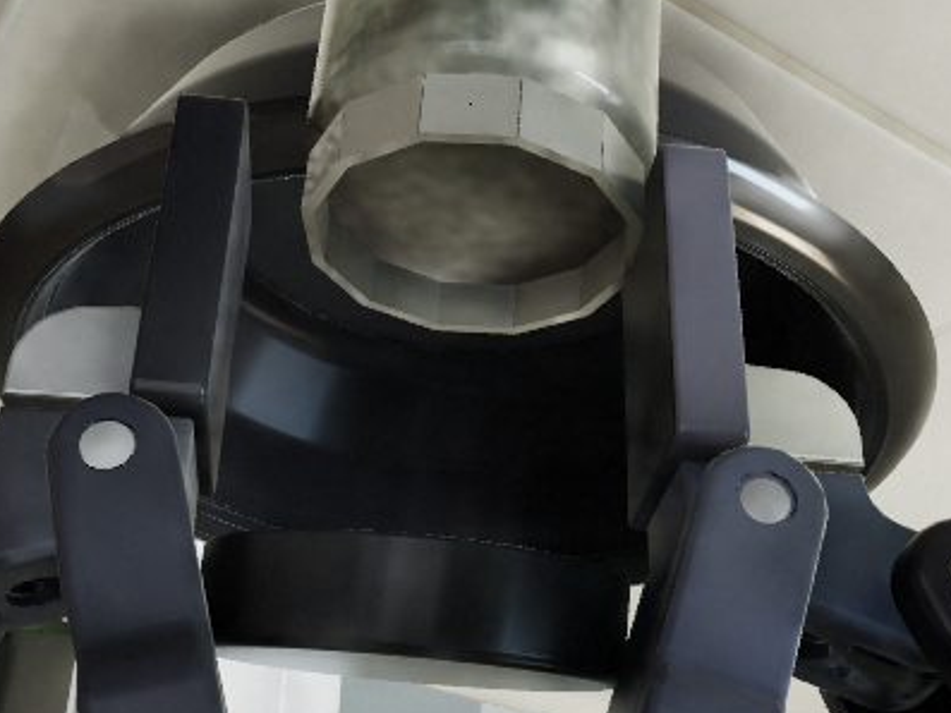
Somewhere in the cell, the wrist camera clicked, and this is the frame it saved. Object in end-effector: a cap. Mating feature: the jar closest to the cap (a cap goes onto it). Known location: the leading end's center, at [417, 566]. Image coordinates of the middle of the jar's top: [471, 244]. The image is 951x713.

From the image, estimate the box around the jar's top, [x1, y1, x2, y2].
[303, 132, 644, 333]

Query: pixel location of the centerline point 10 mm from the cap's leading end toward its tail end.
[408, 661]

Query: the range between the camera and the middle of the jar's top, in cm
15.8 cm

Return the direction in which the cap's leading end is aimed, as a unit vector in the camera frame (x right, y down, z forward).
[0.09, -0.98, 0.20]

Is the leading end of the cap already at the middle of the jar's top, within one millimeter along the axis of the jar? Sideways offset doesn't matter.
no

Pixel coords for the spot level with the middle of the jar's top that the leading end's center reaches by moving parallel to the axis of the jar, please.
[446, 272]

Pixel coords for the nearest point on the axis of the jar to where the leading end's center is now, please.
[444, 545]

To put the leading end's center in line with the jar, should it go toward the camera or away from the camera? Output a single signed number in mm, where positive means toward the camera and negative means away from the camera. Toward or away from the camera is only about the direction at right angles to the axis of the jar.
6.2

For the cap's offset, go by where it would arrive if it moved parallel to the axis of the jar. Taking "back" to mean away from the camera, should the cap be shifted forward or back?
forward

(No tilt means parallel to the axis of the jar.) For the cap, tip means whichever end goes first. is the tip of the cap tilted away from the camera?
no

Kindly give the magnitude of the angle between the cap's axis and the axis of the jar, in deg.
14
